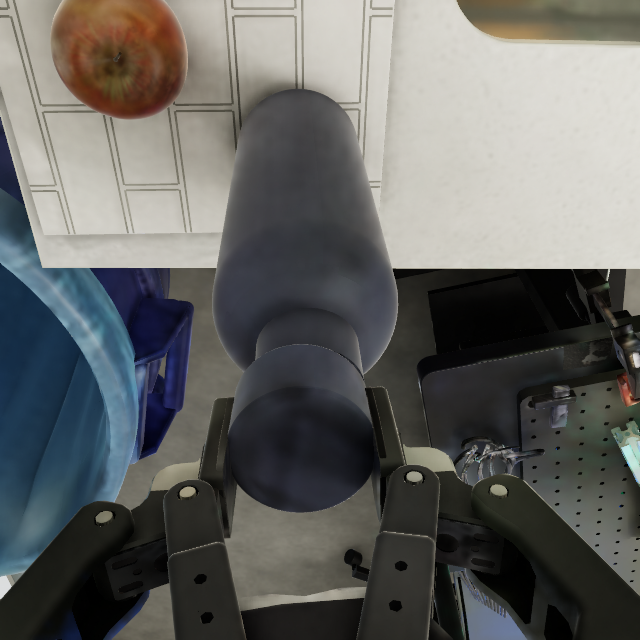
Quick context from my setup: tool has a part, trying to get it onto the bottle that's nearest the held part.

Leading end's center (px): (301, 402)
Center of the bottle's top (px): (309, 390)
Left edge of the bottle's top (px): (253, 393)
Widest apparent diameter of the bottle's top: 111 px
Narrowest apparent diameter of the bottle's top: 82 px
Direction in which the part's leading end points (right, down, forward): [-0.03, -0.40, 0.91]
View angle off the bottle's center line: 43°
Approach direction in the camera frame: [-0.04, -0.60, 0.80]
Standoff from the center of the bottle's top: 6.2 mm
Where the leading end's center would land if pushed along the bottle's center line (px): (301, 389)
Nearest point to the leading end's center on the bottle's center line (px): (310, 404)
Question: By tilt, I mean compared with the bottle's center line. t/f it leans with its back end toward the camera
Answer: true
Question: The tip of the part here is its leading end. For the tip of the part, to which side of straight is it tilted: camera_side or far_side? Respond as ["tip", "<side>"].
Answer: ["tip", "far_side"]
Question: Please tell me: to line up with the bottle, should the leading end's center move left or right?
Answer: Right
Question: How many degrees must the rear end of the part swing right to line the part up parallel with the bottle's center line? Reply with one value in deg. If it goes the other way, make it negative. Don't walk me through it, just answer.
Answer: 0
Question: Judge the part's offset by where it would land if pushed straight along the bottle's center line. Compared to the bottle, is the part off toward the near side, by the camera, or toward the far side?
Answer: Toward the near side, 0.9 mm.
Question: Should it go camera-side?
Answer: No.
